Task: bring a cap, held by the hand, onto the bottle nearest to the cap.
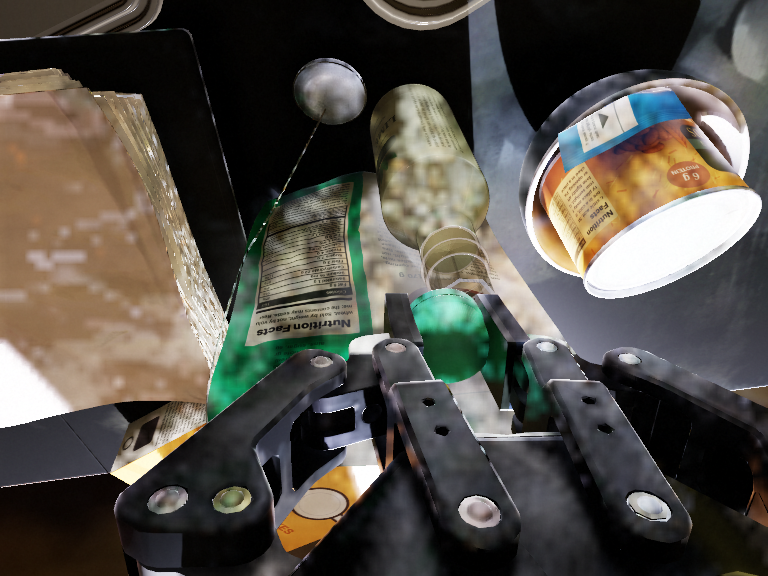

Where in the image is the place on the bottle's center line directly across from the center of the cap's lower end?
(470, 319)
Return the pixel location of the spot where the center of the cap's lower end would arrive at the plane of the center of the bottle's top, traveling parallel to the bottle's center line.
(437, 300)
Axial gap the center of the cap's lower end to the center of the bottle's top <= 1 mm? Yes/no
no
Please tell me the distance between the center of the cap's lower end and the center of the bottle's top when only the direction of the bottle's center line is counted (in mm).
9.5 mm
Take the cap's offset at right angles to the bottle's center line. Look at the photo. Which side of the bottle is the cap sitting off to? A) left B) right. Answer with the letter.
A
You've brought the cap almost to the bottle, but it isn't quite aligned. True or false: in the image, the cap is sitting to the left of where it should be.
True
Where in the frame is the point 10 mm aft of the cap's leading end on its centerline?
(446, 339)
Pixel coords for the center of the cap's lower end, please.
(441, 319)
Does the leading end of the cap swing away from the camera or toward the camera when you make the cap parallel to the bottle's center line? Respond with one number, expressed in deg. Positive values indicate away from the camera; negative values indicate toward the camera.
-5.1
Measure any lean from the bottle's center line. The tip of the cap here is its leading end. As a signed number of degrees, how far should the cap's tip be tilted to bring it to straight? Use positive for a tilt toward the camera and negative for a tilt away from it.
+5.1°
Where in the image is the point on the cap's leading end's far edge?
(449, 347)
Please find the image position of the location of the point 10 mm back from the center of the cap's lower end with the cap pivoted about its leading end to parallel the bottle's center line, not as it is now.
(446, 341)
